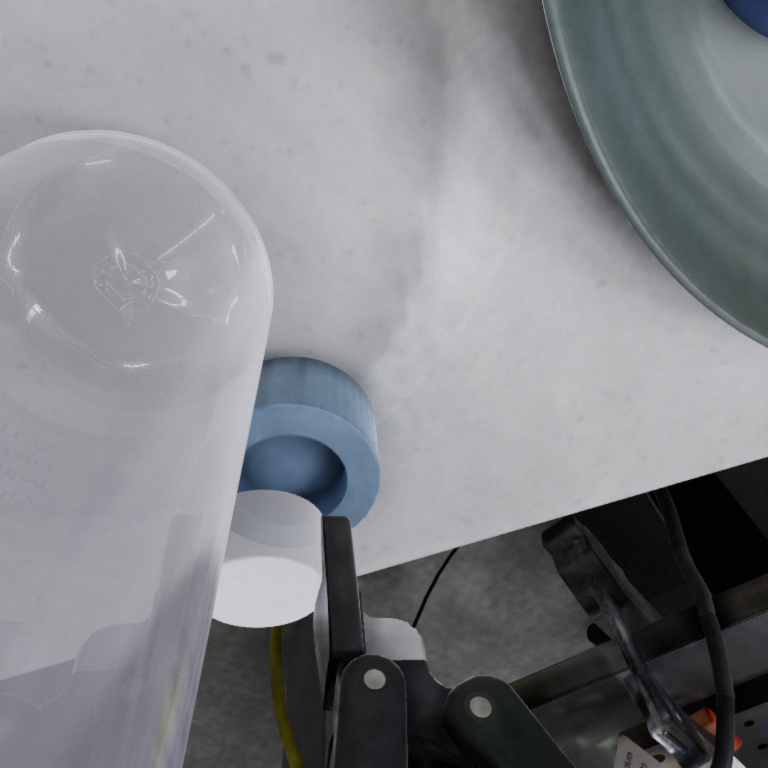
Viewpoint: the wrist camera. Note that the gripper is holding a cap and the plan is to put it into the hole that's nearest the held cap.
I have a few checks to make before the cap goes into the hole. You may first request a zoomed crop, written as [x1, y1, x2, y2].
[110, 350, 410, 650]
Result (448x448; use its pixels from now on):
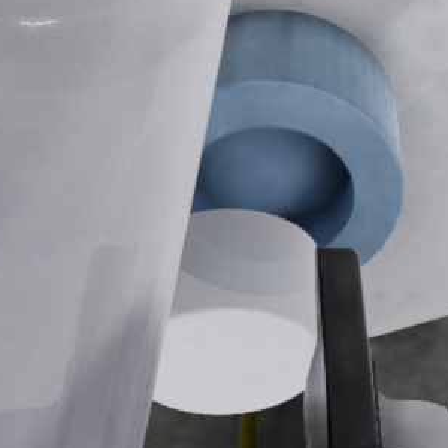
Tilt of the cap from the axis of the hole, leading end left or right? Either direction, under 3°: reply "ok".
Left
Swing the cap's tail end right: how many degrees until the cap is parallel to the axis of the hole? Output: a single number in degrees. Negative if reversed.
-4
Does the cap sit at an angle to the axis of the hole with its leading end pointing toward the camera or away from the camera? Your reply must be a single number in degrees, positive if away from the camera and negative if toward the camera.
-12
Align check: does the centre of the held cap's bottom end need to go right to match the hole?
Yes
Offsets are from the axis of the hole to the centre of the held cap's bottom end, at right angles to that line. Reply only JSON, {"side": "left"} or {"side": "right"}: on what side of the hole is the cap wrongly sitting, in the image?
{"side": "left"}
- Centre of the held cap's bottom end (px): (229, 266)
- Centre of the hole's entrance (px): (268, 197)
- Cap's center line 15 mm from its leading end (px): (225, 350)
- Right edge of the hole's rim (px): (354, 204)
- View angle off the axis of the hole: 38°
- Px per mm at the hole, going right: 5.7
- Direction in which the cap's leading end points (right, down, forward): [-0.10, -0.67, 0.73]
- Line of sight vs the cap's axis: 54°
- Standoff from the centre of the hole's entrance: 19 mm
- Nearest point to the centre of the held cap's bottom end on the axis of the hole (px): (262, 270)
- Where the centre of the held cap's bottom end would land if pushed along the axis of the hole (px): (238, 193)
